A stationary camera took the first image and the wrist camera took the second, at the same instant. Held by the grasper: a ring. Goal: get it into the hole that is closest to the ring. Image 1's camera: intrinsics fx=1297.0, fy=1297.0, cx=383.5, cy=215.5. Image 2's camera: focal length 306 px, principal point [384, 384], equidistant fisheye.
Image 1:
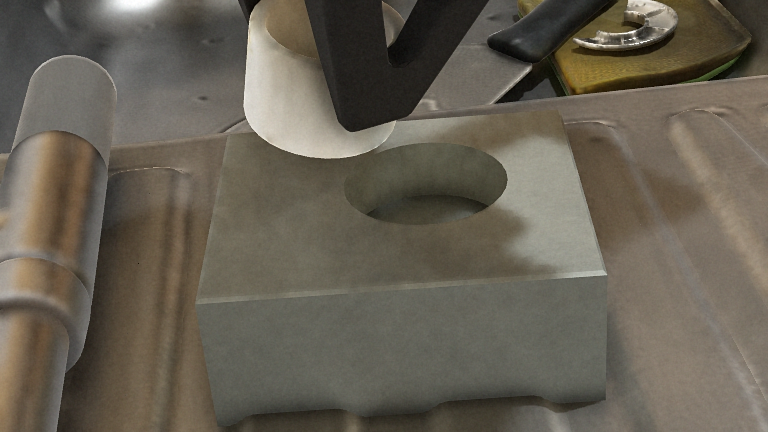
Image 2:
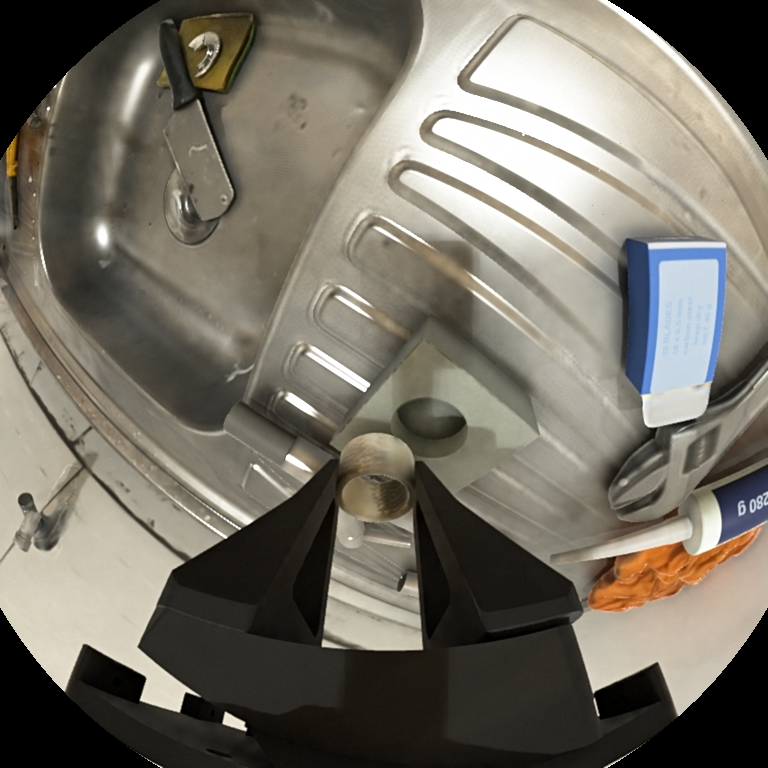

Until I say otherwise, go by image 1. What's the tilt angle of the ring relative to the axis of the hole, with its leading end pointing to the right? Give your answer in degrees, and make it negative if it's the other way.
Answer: -11.0
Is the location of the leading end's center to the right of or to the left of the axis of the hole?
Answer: left
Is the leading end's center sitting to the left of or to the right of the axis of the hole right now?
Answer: left
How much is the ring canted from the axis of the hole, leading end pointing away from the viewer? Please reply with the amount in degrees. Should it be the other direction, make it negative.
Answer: 8.7
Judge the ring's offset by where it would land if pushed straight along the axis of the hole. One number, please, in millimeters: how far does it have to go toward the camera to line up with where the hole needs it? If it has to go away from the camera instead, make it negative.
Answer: +10 mm
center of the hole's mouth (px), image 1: [425, 181]
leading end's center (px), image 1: [319, 114]
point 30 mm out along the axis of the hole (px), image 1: [415, 36]
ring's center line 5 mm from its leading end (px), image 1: [322, 92]
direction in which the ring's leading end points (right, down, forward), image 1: [-0.12, 0.77, 0.63]
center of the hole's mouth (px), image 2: [428, 430]
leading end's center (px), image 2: [377, 461]
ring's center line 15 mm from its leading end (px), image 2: [375, 488]
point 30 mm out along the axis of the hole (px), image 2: [417, 487]
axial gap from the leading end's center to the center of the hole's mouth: 11 mm
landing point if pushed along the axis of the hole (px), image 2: [383, 442]
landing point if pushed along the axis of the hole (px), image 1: [325, 166]
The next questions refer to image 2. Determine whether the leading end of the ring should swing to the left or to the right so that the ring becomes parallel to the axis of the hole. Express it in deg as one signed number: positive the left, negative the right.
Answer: -12.2
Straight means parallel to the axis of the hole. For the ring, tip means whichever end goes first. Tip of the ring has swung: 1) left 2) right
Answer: 1
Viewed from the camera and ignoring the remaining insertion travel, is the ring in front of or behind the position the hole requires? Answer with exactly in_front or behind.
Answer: behind
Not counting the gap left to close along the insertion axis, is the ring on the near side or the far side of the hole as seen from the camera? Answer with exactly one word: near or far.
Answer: far
